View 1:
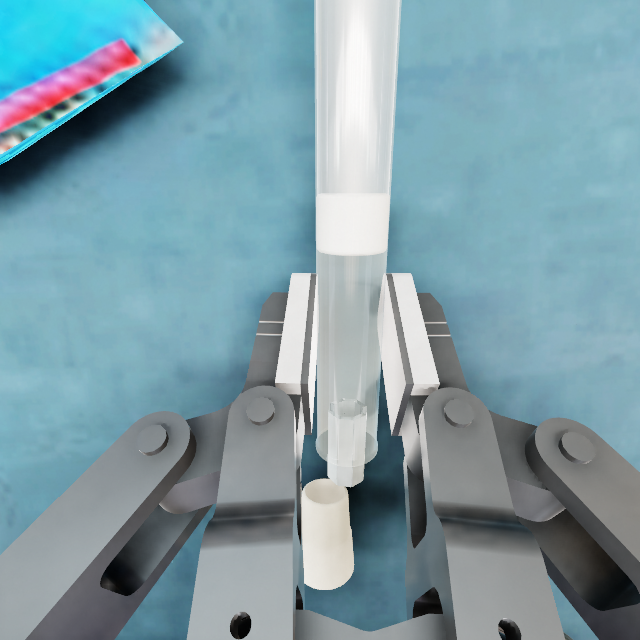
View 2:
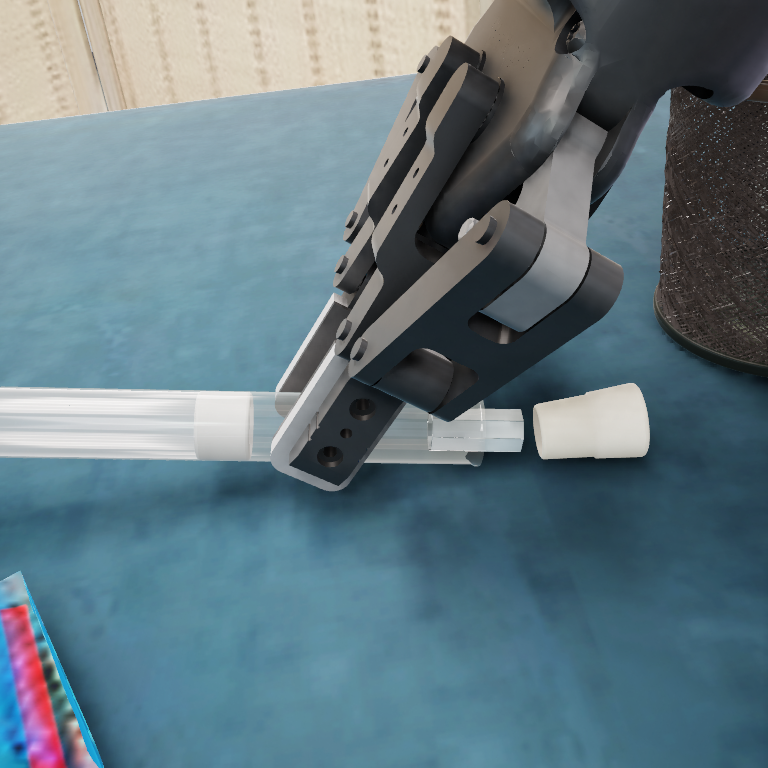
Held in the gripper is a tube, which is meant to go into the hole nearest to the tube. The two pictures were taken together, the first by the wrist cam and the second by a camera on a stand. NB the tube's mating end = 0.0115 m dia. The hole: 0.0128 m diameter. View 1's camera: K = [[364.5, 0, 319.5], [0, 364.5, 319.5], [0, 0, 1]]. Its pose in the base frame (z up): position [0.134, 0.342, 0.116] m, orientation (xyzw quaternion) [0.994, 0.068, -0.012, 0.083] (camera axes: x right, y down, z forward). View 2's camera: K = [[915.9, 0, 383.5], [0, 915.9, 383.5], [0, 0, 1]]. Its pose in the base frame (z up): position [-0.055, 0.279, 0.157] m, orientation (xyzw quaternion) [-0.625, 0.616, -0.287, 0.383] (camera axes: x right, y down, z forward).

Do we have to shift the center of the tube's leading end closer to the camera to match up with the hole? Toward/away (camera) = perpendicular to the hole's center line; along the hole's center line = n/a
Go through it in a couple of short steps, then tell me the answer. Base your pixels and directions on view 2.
View 2: leading end at [518, 430], hole at [537, 432]
View 1: leading end at [346, 473], hole at [325, 490]
Let g be the gap along the axis, d the offset away from view 2's camera, and s the offset downward in view 2
s ≈ -1.0 mm
In view 2 it looks 5.0 mm out along the axis: 0.99 g + 0.14 d = 5.0
In view 1 it looks 6.8 mm across the axis (right is positive): 0.81 d - 0.59 s = 6.8
Solving: g = 4.0 mm, d = 7.7 mm
Answer: yes
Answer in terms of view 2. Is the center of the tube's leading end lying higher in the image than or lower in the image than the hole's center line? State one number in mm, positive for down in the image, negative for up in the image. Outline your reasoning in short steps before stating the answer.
Leading end at [518, 430], hole at [537, 432]
Gap along the axis ≈ 4.0 mm
Pushed straight in, it lands at [533, 429]
Its miss has a component of 3.6 px up in the image
Scale that way ≈ 3.74 px/mm
Offset = 3.6 / 3.74 = 1.0 mm
Answer: -1.0
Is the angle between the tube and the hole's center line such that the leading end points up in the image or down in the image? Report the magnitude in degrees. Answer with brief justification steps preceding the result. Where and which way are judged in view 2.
Leading end at [518, 430]
50 mm back along its center line: [335, 427]
If it were straight, that would be at [337, 453]
The difference has a component of 25.5 px up in the image
At about 3.7 px/mm, that's 25.5 / 3.7 = 6.9 mm
Its tail end leans asin(6.9 / 50) = 8° that way, so its leading end points down in the image
Answer: down, 8°
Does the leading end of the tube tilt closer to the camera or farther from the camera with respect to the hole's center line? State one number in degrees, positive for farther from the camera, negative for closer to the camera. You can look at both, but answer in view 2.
6
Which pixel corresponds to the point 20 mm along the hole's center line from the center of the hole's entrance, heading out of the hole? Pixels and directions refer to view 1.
[325, 432]
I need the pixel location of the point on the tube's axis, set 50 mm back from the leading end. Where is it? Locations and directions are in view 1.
[349, 330]
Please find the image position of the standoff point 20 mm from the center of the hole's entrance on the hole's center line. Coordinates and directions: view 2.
[462, 441]
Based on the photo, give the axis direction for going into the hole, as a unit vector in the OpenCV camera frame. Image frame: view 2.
[0.99, -0.13, -0.02]
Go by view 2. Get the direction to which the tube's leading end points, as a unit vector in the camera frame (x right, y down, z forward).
[1.00, 0.02, 0.08]
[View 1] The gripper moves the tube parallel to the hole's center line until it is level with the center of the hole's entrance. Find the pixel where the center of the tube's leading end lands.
[345, 484]
